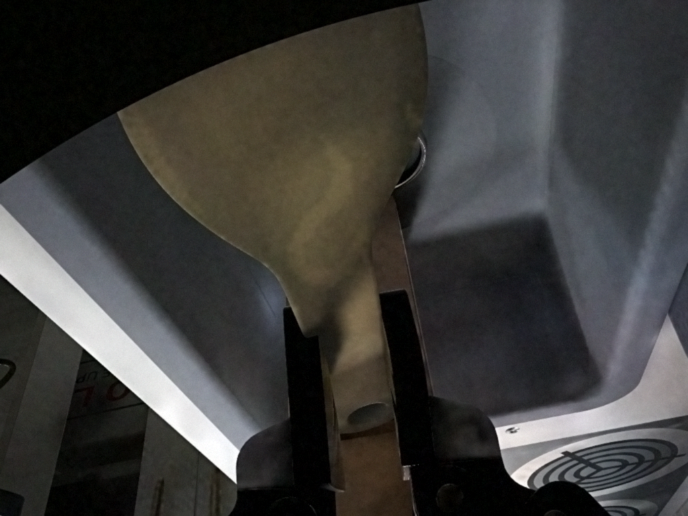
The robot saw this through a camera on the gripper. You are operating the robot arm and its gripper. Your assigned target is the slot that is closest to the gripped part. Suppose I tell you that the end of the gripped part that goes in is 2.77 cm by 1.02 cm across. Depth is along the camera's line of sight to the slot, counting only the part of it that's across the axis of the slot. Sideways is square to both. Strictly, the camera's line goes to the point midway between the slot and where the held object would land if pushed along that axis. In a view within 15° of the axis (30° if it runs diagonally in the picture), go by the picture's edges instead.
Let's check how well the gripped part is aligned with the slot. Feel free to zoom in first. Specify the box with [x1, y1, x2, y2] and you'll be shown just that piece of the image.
[180, 180, 450, 450]
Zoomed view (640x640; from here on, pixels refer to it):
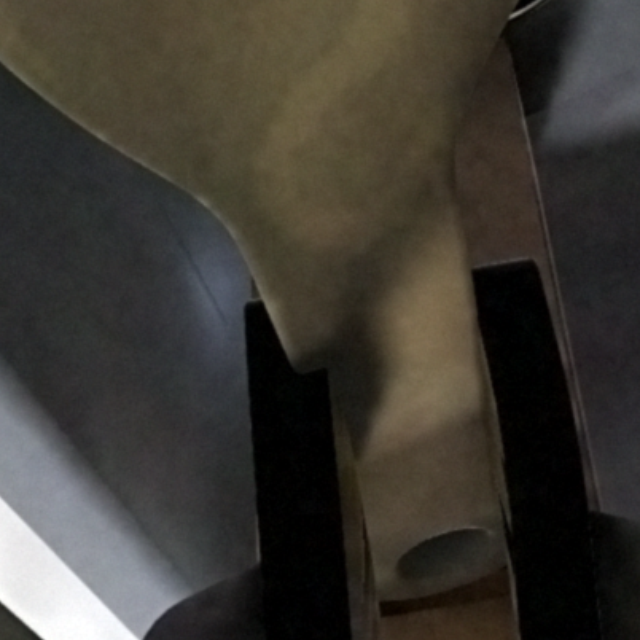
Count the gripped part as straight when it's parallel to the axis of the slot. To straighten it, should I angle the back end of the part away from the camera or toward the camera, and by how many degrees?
Away from the camera, 6 degrees
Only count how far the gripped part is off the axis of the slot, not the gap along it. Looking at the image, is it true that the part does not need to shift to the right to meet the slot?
Yes
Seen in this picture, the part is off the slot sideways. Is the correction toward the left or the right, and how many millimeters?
Toward the left, 3 mm
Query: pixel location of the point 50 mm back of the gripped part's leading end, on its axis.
[403, 396]
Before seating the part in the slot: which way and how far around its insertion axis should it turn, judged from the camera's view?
clockwise 11°
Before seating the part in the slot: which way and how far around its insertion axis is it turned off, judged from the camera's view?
counterclockwise 11°
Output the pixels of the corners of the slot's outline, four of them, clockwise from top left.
[323, 551], [521, 516], [532, 592], [327, 626]
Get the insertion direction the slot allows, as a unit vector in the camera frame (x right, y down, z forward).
[0.22, 0.61, 0.76]
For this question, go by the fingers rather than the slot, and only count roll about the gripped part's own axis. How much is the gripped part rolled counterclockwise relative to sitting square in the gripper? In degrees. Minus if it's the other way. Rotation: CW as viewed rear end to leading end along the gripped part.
10
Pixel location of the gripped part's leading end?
[445, 555]
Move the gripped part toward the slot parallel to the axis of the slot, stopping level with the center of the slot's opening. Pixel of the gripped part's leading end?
[451, 566]
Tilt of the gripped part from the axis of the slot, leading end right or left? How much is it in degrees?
Left, 3 degrees
